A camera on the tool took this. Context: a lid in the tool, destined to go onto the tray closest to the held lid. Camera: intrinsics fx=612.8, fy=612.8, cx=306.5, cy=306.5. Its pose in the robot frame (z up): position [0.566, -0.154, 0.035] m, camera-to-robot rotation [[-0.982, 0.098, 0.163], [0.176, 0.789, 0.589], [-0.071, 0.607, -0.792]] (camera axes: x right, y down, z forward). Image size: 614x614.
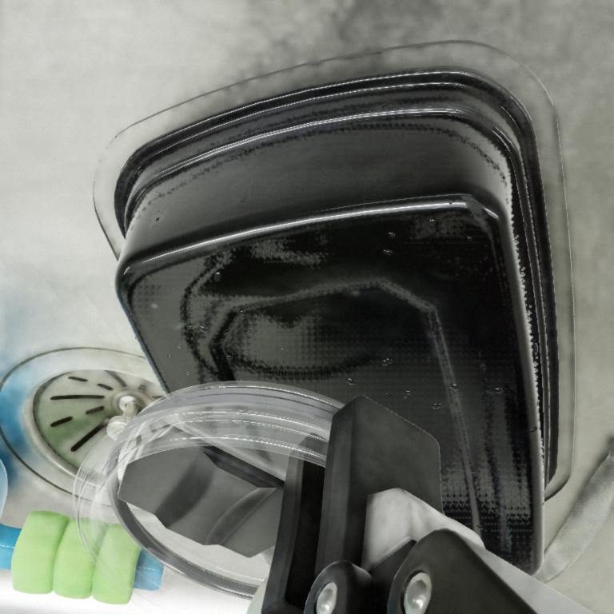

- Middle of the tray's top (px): (364, 457)
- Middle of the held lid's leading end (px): (269, 496)
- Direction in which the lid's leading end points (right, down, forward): [0.14, -0.58, 0.80]
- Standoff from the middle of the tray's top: 37.4 mm
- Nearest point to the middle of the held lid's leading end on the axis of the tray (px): (365, 564)
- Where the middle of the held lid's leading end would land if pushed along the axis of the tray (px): (283, 391)
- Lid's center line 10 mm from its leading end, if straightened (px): (264, 531)
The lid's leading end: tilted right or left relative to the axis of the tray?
Right
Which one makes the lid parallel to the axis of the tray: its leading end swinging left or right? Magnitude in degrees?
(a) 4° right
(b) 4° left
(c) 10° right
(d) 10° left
b
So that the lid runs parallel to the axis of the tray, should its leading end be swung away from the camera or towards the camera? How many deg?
1° towards
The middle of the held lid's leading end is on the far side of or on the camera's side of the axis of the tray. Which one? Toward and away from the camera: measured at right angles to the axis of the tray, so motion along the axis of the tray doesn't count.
Camera's side
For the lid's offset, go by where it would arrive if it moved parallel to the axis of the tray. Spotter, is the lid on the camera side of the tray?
Yes
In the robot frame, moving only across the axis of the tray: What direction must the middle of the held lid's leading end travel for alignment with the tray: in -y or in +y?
+y
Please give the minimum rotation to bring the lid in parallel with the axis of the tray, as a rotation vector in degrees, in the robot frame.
[-2, -3, 0]
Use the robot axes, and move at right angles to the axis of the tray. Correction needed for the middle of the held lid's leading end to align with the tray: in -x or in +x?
-x
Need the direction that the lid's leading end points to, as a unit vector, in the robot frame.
[-0.06, 0.04, -1.00]
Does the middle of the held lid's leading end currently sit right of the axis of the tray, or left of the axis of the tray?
Left
